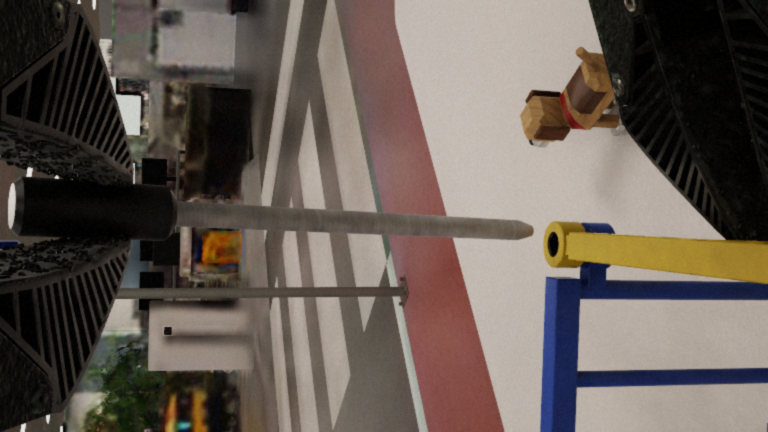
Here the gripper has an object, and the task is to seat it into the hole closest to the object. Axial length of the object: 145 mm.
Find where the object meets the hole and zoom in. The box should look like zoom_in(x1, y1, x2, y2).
zoom_in(410, 170, 560, 320)
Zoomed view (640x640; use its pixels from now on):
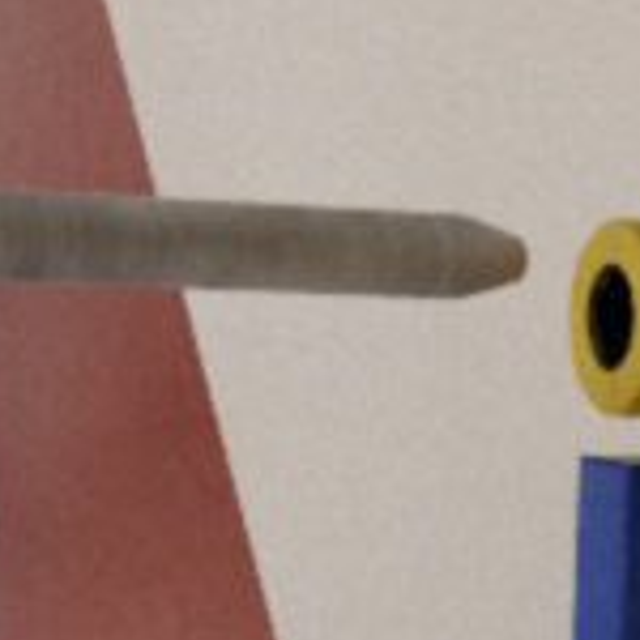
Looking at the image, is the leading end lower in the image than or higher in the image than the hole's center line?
Higher
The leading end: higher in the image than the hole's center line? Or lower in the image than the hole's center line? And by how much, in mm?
3.9 mm higher
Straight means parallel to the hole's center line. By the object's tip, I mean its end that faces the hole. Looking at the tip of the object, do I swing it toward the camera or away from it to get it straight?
Toward
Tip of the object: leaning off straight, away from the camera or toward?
Away
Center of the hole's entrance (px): (610, 317)
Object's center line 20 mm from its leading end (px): (283, 248)
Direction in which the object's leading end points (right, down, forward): [0.86, 0.05, 0.52]
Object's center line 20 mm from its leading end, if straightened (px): (244, 252)
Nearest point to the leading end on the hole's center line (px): (511, 314)
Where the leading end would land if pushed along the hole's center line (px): (610, 262)
